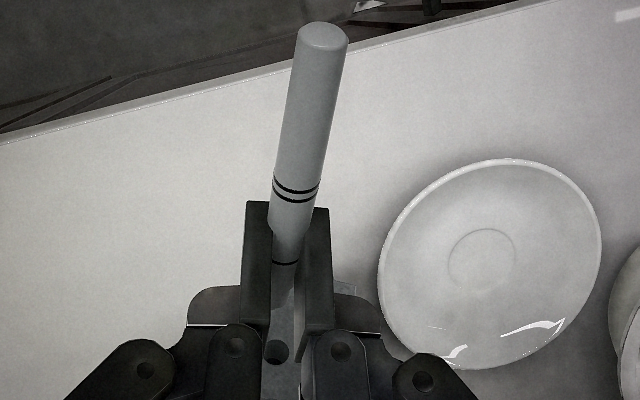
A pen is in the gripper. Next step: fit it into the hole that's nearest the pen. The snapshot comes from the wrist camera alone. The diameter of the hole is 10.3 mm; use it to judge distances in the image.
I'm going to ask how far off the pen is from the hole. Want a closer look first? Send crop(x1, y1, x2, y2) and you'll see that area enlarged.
crop(190, 250, 340, 400)
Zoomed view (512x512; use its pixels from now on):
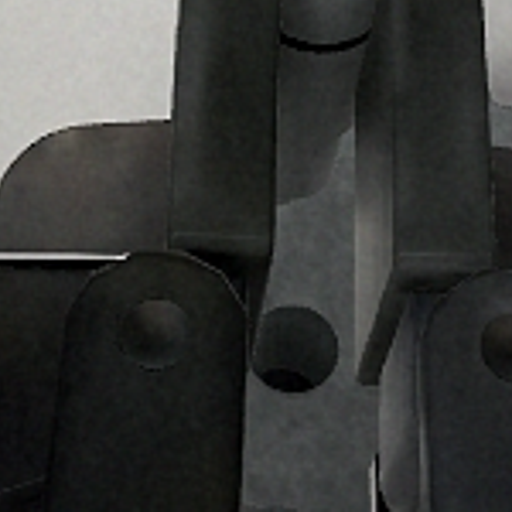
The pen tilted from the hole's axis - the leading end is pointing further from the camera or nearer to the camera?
nearer
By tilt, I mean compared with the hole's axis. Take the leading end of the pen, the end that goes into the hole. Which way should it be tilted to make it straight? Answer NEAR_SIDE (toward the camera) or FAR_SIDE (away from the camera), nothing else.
FAR_SIDE
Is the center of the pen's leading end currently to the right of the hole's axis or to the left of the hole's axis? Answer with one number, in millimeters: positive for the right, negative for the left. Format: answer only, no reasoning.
-4.3
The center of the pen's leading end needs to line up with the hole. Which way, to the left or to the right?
right
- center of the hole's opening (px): (292, 348)
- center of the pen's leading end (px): (279, 199)
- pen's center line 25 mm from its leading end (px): (305, 48)
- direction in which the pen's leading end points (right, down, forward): [-0.15, 0.67, 0.73]
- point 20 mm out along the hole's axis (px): (310, 265)
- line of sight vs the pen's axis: 31°
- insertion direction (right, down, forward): [-0.16, 0.64, 0.75]
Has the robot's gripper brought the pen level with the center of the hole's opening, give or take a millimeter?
no
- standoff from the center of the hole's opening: 33.3 mm
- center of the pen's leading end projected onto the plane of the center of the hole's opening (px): (253, 345)
